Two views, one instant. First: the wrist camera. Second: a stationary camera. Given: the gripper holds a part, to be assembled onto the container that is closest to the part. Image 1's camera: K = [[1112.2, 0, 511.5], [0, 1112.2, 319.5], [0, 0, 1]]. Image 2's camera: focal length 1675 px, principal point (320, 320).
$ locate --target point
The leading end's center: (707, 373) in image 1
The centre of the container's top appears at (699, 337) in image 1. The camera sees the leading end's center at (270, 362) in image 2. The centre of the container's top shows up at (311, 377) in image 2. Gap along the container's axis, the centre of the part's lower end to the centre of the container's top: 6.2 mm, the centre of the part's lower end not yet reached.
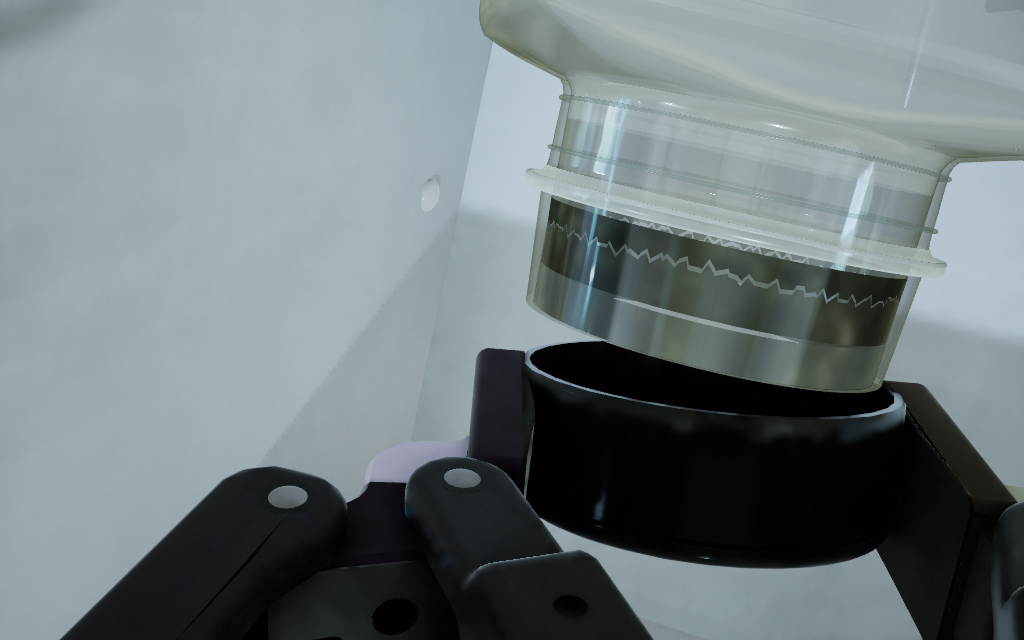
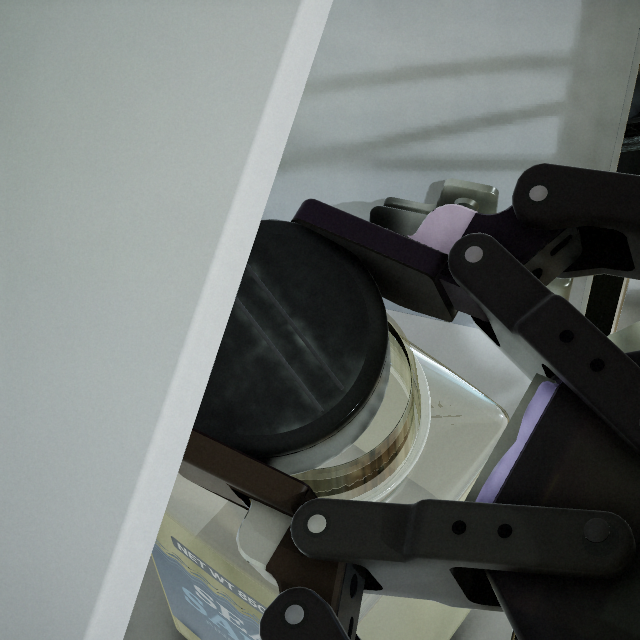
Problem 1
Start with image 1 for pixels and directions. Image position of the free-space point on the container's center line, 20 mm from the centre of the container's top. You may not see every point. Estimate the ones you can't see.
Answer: (665, 475)

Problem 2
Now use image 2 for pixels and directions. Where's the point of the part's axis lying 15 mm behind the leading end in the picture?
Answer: (263, 339)

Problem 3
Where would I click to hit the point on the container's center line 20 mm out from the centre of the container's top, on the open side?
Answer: (308, 336)

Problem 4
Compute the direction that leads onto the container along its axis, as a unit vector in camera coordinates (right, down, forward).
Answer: [0.03, 0.48, 0.88]

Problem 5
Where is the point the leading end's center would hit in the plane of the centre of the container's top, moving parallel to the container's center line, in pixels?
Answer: (272, 374)

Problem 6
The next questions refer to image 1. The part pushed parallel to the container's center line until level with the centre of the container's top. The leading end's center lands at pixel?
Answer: (717, 332)

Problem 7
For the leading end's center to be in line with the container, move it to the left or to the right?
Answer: left

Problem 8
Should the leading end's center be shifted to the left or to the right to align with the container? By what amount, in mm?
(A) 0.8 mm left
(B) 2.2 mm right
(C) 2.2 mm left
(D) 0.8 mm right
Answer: C

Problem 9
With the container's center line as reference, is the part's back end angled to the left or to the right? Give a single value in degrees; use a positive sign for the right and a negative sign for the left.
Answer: 7

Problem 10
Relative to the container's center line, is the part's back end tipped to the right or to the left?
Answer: right

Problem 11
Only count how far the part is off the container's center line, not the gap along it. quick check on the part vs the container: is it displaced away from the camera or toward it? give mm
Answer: away from the camera, 8.9 mm

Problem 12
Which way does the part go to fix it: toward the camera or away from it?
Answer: Toward the camera, 8.9 mm.

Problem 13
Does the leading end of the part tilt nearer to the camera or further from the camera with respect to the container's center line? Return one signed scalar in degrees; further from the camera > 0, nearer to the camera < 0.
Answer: 0
